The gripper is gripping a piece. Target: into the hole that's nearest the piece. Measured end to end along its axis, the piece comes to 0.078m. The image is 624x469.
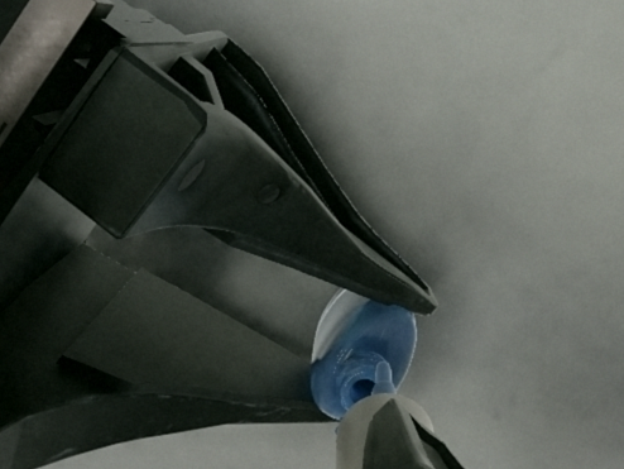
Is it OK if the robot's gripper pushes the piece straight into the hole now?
Not yet. Shift the piece 4.1 mm to the left and 9.0 mm away from the viewer. Then push it straight in.
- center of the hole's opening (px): (364, 392)
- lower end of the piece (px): (383, 364)
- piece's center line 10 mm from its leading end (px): (383, 383)
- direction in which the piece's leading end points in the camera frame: [-0.09, -0.23, 0.97]
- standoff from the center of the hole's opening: 6.9 mm
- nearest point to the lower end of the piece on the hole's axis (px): (364, 405)
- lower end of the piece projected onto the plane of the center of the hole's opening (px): (382, 353)
